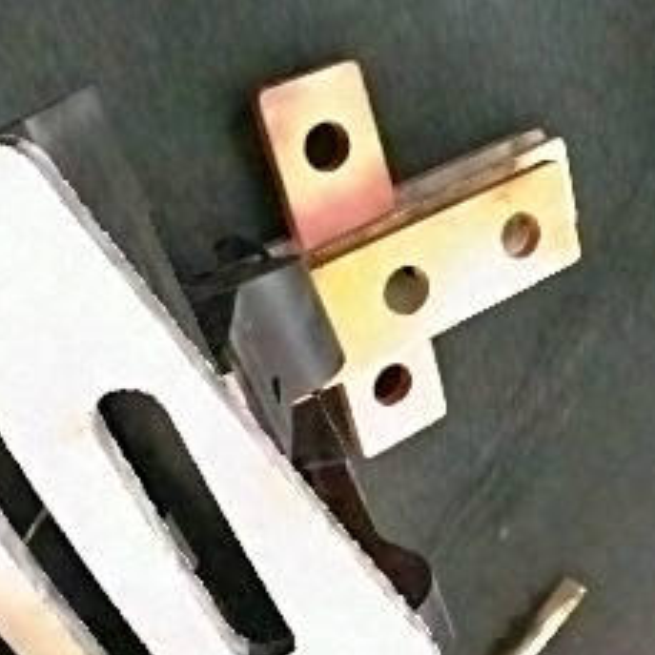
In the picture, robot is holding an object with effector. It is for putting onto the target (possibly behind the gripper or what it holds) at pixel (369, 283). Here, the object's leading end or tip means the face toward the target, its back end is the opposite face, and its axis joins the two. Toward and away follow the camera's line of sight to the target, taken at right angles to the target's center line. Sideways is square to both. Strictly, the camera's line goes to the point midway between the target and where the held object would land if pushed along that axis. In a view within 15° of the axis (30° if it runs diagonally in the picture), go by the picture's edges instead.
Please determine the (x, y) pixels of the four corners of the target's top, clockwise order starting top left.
[81, 366], [563, 133], [579, 223], [131, 464]
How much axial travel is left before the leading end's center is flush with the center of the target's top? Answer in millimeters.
7.2 mm
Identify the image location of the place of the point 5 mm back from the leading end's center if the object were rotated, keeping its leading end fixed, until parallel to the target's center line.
[407, 290]
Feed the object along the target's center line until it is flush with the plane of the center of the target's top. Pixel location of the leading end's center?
[381, 278]
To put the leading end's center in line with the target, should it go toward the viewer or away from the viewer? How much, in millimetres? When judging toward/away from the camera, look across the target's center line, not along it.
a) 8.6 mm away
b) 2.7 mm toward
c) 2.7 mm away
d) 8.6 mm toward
b
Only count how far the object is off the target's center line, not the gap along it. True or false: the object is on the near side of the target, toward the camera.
False
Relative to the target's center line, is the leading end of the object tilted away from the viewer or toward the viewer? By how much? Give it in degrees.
6 degrees away
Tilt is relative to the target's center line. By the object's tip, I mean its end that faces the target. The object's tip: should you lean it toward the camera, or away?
toward
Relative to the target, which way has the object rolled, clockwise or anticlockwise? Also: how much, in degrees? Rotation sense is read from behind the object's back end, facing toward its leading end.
0 degrees
